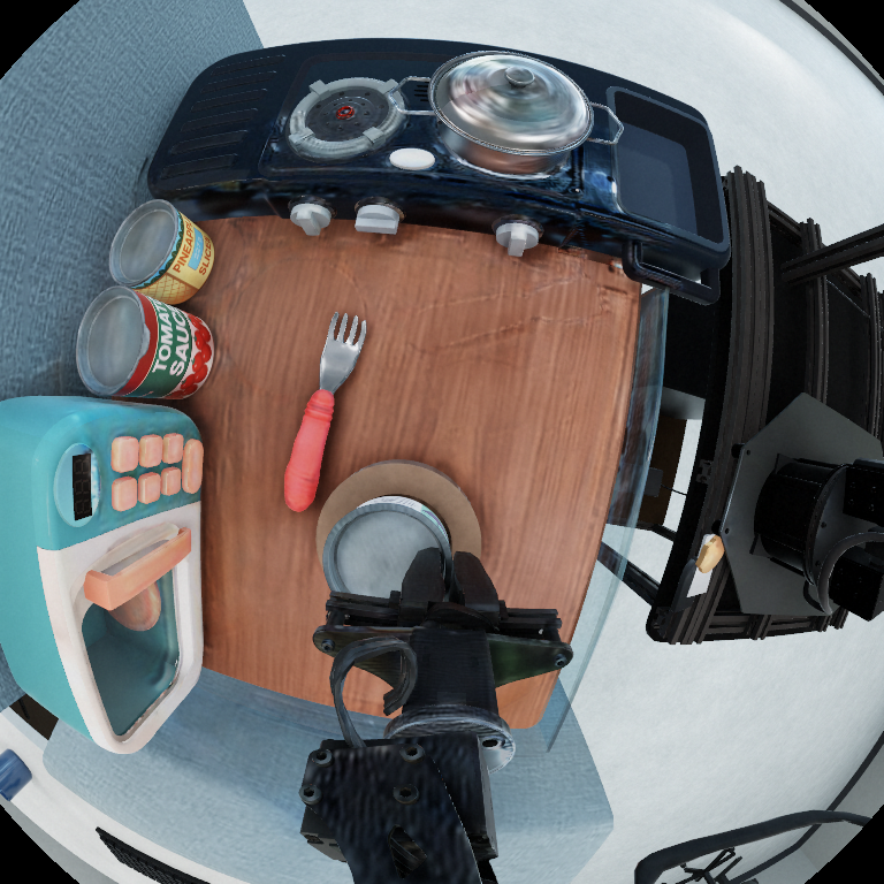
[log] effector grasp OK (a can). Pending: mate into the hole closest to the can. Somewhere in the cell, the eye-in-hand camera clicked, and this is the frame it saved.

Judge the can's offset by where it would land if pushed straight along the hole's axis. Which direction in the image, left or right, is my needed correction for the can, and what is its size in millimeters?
Right, 1.8 mm
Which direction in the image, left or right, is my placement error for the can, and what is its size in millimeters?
Left, 1.8 mm
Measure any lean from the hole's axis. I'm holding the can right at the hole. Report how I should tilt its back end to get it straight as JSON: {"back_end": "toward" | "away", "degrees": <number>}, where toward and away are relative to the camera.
{"back_end": "away", "degrees": 3}
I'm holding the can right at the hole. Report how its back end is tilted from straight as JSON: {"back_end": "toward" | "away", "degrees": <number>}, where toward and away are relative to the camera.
{"back_end": "toward", "degrees": 3}
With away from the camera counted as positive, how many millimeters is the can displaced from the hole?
-3.8 mm
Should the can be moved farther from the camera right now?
Yes
